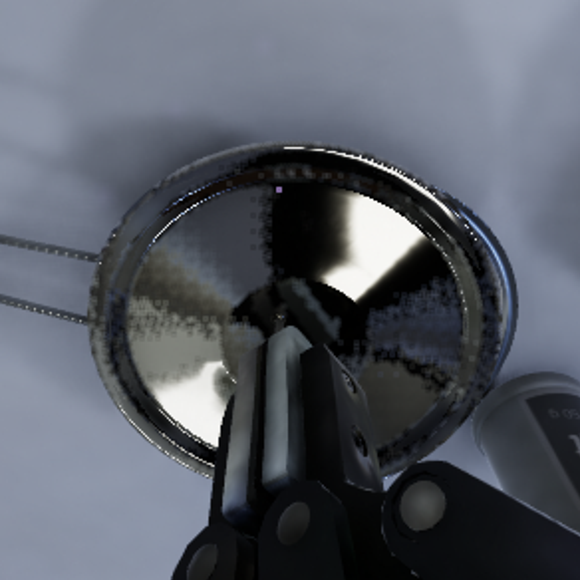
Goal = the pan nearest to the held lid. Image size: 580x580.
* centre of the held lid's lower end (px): (309, 334)
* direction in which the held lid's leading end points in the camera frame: [-0.01, -0.36, 0.93]
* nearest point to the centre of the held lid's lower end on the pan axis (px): (333, 359)
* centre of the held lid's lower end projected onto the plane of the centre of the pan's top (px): (307, 319)

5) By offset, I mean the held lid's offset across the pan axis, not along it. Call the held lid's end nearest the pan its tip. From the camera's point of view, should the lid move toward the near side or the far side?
Toward the far side.

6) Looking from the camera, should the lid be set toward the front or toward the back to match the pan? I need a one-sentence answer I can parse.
It should be set toward the back.

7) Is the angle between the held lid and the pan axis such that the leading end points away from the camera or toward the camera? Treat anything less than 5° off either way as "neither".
away

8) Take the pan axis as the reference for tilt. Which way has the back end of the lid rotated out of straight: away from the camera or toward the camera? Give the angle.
Toward the camera, 6.7°

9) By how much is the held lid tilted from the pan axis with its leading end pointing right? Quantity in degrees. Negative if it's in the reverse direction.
+3.1

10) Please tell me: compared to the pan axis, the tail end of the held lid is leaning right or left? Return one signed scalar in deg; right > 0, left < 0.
-3.1
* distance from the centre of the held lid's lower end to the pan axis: 10.3 mm
